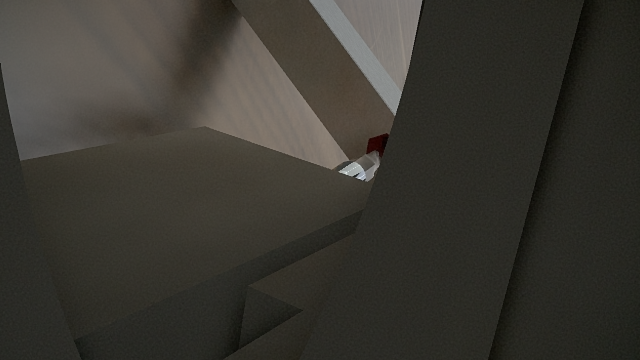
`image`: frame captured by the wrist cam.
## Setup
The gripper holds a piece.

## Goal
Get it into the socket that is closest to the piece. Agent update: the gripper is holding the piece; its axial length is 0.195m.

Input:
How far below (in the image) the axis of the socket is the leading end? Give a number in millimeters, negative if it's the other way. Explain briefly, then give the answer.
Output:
Leading end at [377, 157], socket at [383, 152]
Gap along the axis ≈ 1.7 mm
Pushed straight in, it lands at [379, 155]
Its miss has a component of 4.1 px toward the bottom of the picture
Scale that way ≈ 3.36 px/mm
Offset = 4.1 / 3.36 = 1.2 mm
Answer: 1.2
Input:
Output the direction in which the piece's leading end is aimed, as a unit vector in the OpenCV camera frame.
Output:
[0.36, -0.24, 0.90]
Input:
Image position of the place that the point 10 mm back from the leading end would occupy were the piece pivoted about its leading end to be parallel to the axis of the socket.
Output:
[367, 165]
